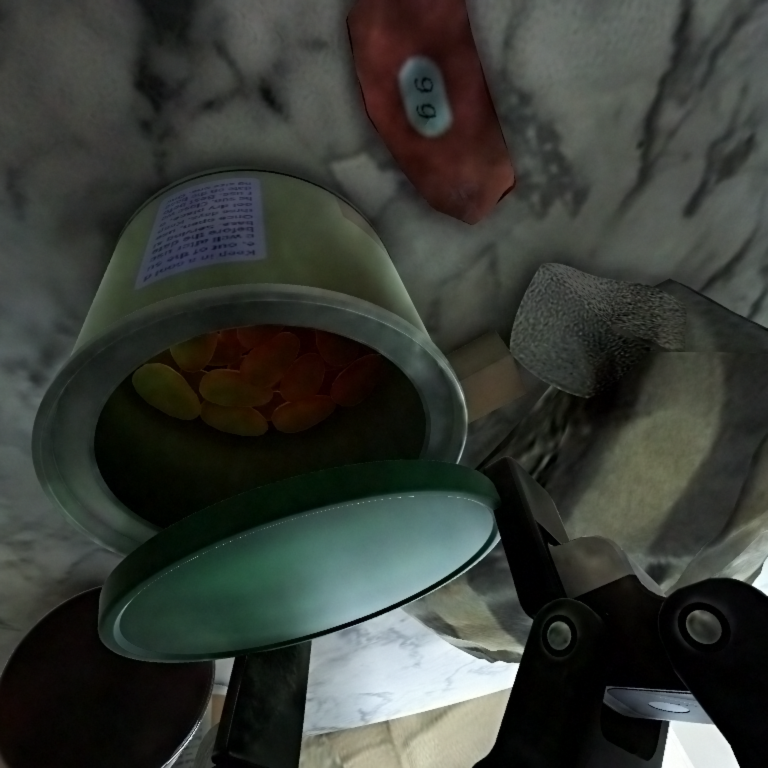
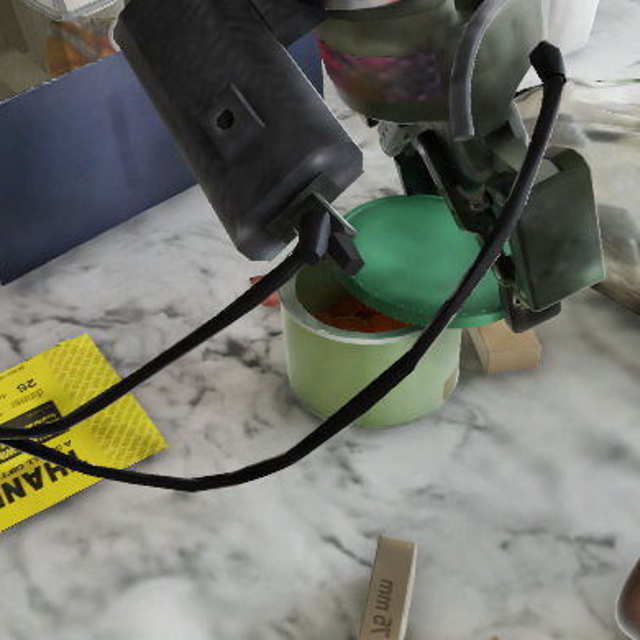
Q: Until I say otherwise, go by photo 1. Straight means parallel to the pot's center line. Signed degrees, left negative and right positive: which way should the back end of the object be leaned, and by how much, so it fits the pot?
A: -4°

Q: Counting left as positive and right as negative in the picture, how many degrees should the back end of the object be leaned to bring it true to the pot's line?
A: 4°

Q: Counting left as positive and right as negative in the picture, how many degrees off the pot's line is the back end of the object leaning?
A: -4°

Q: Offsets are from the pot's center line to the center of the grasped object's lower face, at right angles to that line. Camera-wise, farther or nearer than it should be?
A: Farther

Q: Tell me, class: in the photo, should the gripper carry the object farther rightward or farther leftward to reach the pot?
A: It should carry it farther leftward.

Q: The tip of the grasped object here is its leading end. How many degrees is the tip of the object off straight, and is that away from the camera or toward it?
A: 9°, toward the camera

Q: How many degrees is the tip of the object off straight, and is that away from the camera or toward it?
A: 9°, toward the camera

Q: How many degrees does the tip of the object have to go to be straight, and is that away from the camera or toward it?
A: 9°, away from the camera
